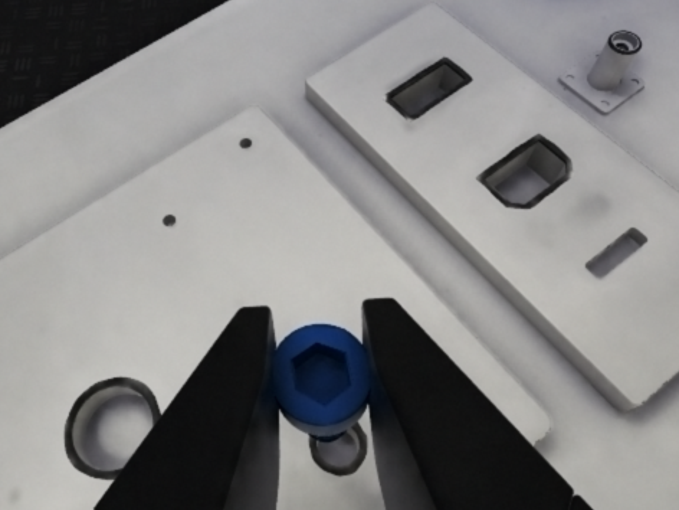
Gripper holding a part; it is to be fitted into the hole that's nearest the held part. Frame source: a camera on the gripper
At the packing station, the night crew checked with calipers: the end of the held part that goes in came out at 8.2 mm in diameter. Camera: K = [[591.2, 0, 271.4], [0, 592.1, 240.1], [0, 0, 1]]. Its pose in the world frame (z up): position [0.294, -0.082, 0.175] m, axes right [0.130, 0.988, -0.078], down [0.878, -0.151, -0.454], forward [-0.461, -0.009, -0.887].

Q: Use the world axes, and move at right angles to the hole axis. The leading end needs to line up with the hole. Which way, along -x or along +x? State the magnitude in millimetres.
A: +x, 0.2 mm

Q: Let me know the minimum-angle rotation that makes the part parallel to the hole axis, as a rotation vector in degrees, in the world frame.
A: [-1, 1, 0]

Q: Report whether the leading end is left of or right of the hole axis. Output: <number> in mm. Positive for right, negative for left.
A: -2.8

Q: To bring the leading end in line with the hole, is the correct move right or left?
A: right

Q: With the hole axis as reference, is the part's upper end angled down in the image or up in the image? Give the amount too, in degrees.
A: 0°

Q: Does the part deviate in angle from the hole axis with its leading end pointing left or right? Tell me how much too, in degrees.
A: right, 1°

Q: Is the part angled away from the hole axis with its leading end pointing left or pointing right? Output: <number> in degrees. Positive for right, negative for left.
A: 1

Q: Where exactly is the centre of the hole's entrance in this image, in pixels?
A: (337, 443)

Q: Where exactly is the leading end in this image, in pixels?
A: (325, 416)

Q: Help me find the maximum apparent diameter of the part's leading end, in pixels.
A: 52 px

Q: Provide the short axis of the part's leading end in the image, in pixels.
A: 49 px

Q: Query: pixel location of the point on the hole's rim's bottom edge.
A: (339, 466)

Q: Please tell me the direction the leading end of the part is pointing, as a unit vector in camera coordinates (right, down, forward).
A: [0.10, 0.46, 0.88]

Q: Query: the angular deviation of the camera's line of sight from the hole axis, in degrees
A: 8°

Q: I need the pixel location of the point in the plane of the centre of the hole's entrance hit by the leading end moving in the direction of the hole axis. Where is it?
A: (324, 444)
